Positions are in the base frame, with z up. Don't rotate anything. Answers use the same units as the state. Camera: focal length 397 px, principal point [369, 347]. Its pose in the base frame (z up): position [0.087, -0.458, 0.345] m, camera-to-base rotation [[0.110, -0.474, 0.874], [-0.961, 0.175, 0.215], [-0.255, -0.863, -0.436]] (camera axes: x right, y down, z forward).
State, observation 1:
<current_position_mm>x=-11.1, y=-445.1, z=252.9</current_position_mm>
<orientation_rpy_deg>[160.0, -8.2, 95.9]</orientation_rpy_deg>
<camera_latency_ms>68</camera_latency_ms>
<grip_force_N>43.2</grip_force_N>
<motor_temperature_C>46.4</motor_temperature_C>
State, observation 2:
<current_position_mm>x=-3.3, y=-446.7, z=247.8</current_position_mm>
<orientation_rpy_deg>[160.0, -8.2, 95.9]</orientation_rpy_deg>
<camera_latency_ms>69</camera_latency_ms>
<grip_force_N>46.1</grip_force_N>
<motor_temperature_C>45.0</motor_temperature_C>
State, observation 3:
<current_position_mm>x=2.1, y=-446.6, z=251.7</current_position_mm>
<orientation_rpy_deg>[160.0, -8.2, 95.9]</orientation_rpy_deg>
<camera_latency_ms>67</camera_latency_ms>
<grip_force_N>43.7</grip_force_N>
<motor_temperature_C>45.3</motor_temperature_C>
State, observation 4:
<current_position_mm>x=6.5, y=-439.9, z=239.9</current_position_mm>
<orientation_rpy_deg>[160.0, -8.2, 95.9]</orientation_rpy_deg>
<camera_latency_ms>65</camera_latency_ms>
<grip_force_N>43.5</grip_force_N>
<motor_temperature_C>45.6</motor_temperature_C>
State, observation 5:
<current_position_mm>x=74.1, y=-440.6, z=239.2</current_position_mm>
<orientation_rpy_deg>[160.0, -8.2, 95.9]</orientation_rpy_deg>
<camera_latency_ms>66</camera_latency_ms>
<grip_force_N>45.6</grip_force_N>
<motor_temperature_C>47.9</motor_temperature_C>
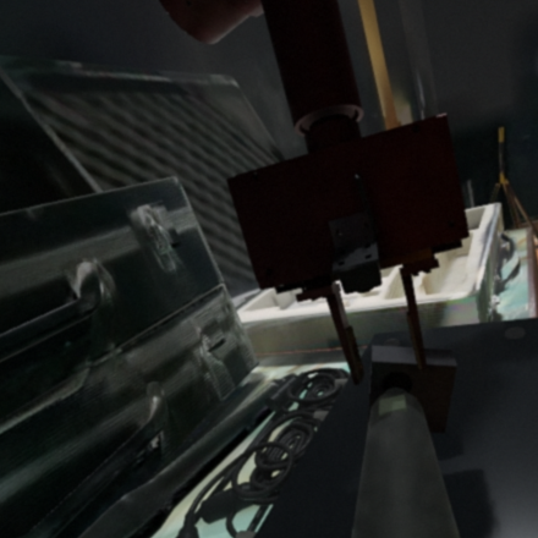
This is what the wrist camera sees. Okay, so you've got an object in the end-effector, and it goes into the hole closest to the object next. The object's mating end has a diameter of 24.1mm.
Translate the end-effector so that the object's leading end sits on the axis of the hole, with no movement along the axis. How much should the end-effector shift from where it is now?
x=0.2, y=-2.2, z=2.0

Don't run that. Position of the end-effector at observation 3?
x=2.1, y=-446.6, z=251.7

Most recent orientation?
[160.0, -8.2, 95.9]
